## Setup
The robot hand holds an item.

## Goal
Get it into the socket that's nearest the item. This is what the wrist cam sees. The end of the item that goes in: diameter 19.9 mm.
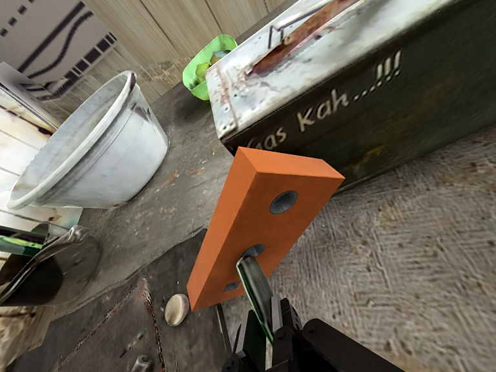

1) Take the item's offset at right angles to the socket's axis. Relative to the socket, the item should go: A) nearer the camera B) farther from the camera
B

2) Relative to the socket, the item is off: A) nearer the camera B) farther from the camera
A

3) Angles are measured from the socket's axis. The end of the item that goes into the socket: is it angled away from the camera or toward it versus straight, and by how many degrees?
Toward the camera, 12.0°

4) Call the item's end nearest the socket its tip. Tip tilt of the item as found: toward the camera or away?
As found, the tip is tilted 12.0° toward the camera.

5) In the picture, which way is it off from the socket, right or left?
left

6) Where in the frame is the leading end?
[244, 258]

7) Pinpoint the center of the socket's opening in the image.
[253, 252]

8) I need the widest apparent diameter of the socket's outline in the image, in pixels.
25

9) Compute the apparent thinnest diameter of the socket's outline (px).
11

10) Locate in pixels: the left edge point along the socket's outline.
[242, 258]

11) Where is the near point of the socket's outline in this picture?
[251, 247]

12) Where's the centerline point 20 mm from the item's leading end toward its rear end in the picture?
[254, 280]

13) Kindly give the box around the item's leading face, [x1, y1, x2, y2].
[235, 253, 252, 262]

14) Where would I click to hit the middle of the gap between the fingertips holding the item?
[268, 320]

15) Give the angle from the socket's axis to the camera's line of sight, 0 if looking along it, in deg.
66.0

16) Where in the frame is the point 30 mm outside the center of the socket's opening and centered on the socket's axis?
[268, 282]

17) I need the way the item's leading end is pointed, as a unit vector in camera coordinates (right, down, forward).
[-0.43, -0.75, 0.50]

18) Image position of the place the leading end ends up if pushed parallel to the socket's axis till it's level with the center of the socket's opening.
[242, 255]
